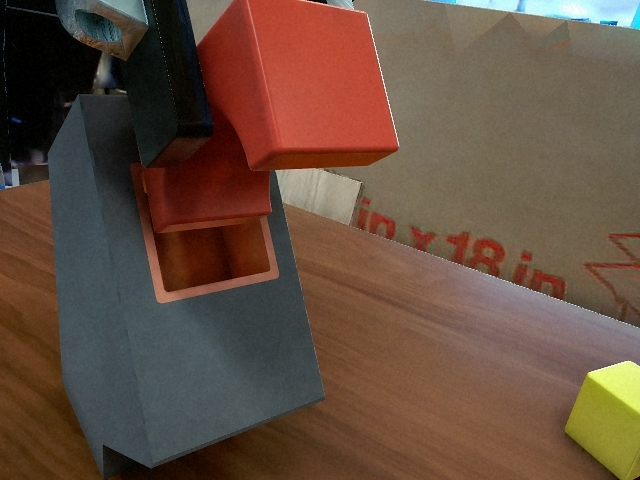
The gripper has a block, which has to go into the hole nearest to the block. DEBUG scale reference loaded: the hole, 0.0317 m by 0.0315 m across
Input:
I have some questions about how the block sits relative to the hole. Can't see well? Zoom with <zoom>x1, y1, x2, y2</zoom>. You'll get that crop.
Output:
<zoom>0, 0, 390, 390</zoom>
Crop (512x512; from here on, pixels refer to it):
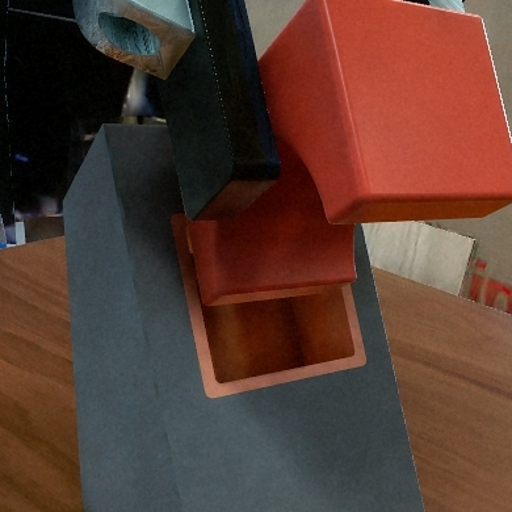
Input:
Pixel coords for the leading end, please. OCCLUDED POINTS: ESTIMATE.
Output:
(258, 230)
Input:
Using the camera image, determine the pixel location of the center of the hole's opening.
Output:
(275, 294)
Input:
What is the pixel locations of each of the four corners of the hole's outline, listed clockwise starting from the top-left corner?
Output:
(184, 224), (325, 216), (356, 356), (216, 384)
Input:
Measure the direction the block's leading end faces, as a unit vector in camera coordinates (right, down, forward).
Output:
[-0.58, 0.21, 0.79]
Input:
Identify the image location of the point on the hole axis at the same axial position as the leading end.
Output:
(277, 292)
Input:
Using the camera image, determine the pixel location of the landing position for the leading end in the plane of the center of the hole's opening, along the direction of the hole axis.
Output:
(255, 232)
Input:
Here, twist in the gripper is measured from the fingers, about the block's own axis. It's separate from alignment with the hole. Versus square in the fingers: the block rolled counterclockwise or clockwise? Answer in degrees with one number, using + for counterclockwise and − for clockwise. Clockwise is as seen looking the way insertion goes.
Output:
-1
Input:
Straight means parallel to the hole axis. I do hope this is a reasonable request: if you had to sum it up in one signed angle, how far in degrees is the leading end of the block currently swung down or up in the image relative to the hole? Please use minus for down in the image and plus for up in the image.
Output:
-2°
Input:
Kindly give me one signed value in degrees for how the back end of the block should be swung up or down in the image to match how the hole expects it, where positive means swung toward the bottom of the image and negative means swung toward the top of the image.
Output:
+2°
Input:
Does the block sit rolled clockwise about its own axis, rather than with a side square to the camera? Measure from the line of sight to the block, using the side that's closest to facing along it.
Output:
yes
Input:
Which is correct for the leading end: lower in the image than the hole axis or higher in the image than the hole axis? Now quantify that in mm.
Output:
12.4 mm higher
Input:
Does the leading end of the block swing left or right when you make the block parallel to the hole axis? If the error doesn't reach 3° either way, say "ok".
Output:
ok
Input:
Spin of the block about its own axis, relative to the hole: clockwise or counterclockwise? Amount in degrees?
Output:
1° clockwise
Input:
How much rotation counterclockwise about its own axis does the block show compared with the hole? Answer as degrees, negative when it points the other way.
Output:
-1
